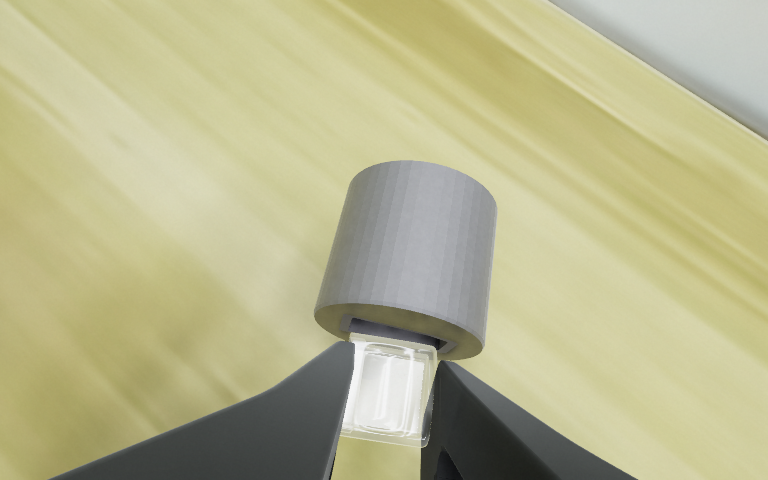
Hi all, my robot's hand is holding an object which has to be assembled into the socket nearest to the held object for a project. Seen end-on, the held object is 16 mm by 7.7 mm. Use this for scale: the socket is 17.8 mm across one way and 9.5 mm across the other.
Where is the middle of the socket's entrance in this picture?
(396, 335)

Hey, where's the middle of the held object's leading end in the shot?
(393, 341)

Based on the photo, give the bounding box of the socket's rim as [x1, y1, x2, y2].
[348, 318, 447, 350]

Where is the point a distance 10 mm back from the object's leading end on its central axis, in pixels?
(385, 399)

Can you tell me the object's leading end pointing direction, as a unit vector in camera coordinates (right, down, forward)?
[0.14, -0.89, 0.43]

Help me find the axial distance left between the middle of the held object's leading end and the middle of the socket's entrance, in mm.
1.7

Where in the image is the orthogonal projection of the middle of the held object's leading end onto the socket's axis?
(395, 344)

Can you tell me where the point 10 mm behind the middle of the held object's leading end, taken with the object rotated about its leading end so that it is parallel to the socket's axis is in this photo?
(382, 398)

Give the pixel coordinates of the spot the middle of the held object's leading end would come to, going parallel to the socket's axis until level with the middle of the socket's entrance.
(395, 332)

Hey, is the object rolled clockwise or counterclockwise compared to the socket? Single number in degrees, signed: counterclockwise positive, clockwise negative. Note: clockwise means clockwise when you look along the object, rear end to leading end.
+7

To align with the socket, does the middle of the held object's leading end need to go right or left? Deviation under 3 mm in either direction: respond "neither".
neither

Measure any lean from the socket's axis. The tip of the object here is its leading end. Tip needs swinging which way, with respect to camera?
Away from the camera.

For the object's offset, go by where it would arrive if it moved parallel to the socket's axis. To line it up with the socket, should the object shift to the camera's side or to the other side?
the other side

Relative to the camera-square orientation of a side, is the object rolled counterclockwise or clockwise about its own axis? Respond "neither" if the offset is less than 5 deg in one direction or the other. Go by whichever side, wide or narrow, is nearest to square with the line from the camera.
neither

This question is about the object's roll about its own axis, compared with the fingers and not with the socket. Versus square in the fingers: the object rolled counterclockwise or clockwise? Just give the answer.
counterclockwise

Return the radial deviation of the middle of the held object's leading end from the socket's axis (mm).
1.6
